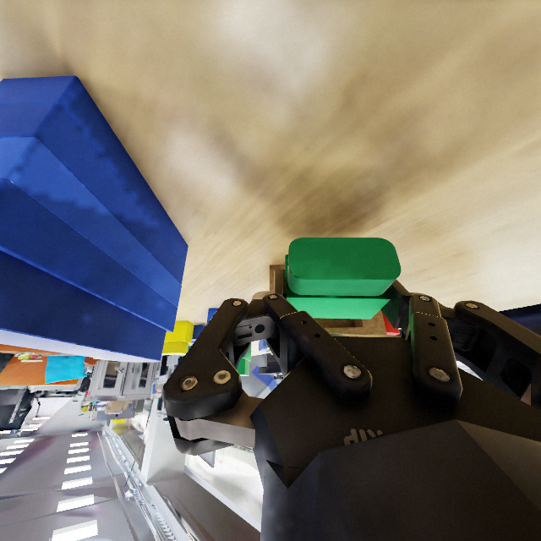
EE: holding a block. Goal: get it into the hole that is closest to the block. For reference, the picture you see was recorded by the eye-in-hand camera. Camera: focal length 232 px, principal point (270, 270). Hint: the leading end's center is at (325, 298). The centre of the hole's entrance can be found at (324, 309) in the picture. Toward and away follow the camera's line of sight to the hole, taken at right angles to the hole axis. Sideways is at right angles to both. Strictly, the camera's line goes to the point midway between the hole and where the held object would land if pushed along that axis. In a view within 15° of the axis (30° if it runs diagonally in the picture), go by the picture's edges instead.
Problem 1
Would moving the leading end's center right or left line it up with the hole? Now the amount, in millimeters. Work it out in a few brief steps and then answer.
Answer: Leading end at (325, 298), hole at (324, 309)
Gap along the axis ≈ 38.7 mm
Pushed straight in, it lands at (319, 312)
Its miss has a component of 3.1 px left
Scale that way ≈ 1.12 px/mm
Offset = 3.1 / 1.12 = 2.8 mm
Answer: 2.8 mm right
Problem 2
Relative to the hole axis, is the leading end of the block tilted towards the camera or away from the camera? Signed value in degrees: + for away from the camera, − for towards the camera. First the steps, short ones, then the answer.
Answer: If it were straight, the block would be seen about 21° from end-on
It's seen about 25° from end-on
Its rear end leans 25 - 21 = 4° away from the camera, so its leading end points towards the camera
Answer: -4
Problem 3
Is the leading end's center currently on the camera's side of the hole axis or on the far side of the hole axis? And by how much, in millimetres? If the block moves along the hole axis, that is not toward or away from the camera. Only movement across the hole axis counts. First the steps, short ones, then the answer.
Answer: Leading end at (325, 298), hole at (324, 309)
Gap along the axis ≈ 38.7 mm
Pushed straight in, it lands at (319, 312)
Its miss has a component of 4.7 px towards the camera
Scale that way ≈ 1.03 px/mm
Offset = 4.7 / 1.03 = 4.6 mm
Answer: 4.6 mm to the camera's side
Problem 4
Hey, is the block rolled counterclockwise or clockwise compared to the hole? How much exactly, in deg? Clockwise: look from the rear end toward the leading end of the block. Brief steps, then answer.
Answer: Across its leading end, its midline runs from (284, 297) to (367, 299)
Matched to the hole, that would run from (284, 299) to (367, 298)
So it's rolled about 2° clockwise
Answer: 2° clockwise
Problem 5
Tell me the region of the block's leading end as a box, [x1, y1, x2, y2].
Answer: [284, 280, 371, 319]
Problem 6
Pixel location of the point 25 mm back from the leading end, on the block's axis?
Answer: (331, 284)
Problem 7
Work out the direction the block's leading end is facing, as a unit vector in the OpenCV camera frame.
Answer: [0.04, 0.50, 0.87]
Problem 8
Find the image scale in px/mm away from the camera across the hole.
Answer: 1.0
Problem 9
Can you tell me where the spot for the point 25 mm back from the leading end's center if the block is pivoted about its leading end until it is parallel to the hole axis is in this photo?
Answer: (331, 286)
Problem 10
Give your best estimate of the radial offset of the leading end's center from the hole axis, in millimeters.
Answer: 5.3
